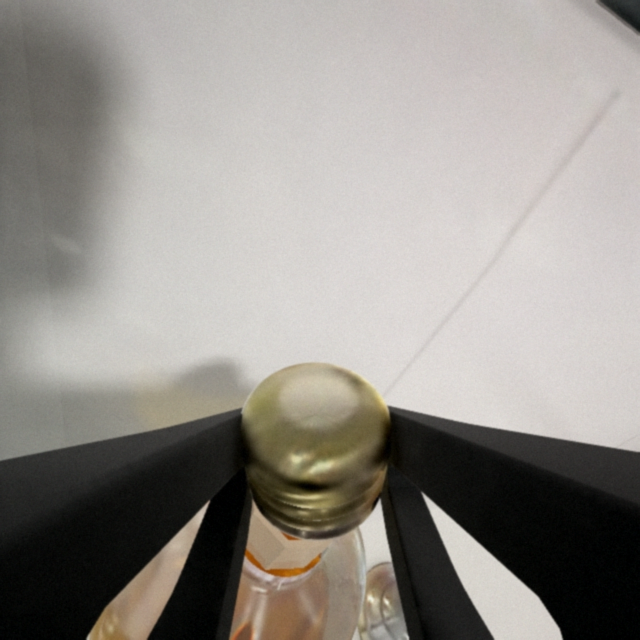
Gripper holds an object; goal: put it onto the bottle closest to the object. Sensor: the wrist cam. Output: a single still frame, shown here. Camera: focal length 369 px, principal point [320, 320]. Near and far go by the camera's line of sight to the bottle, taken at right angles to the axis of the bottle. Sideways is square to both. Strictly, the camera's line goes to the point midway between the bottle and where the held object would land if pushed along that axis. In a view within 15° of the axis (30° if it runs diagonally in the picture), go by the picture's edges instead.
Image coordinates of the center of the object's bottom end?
[316, 466]
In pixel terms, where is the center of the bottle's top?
[302, 492]
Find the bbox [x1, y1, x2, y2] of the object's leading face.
[248, 411, 383, 540]
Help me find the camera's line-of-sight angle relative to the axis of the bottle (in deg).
30 degrees
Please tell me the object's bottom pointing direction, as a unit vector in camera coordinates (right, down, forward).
[-0.03, 0.76, 0.65]
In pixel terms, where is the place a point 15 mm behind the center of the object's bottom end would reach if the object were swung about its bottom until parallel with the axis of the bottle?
[344, 430]
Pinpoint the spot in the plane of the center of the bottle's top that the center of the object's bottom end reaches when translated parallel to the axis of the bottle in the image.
[304, 482]
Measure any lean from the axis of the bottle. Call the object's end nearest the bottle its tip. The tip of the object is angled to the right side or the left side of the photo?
It is angled to the right side.
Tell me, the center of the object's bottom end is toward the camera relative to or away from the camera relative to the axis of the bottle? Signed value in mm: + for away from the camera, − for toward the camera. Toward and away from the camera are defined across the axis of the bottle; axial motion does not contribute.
2.0
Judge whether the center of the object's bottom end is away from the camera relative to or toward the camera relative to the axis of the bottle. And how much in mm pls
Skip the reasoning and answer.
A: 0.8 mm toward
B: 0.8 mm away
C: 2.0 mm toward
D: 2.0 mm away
D
